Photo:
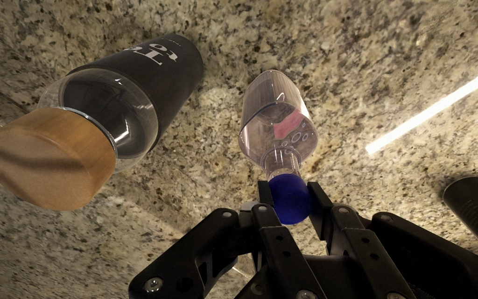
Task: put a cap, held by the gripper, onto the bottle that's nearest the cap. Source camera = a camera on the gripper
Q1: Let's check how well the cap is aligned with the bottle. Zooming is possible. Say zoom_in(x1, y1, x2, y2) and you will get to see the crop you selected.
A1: zoom_in(230, 120, 330, 220)
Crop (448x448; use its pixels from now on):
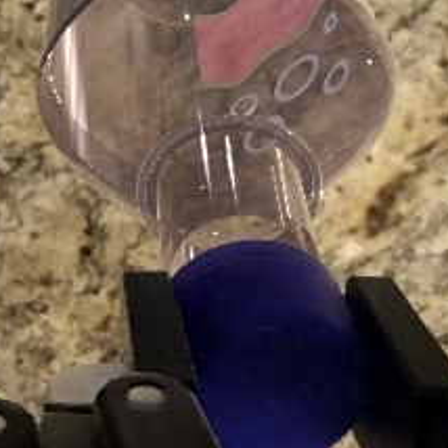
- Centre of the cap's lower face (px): (248, 318)
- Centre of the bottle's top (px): (240, 269)
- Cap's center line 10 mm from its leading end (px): (259, 359)
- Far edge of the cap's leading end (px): (260, 391)
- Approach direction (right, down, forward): [0.06, -0.53, 0.84]
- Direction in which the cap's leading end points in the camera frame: [0.02, -0.44, 0.90]
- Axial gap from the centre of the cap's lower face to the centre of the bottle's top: 5 mm
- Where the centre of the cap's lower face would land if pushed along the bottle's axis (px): (245, 296)
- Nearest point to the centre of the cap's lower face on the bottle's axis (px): (243, 291)
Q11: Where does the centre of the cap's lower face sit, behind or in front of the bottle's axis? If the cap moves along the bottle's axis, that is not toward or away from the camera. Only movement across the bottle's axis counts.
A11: Behind
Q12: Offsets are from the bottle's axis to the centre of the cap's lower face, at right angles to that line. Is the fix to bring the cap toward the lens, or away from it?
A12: Toward the lens, 6 mm.
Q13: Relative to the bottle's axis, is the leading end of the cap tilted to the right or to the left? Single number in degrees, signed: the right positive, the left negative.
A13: -3
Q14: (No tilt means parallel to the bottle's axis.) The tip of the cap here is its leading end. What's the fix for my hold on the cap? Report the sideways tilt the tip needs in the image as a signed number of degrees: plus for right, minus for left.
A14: 3°
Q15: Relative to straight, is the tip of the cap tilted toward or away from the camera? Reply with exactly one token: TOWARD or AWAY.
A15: AWAY
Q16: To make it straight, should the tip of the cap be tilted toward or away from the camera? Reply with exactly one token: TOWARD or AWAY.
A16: TOWARD
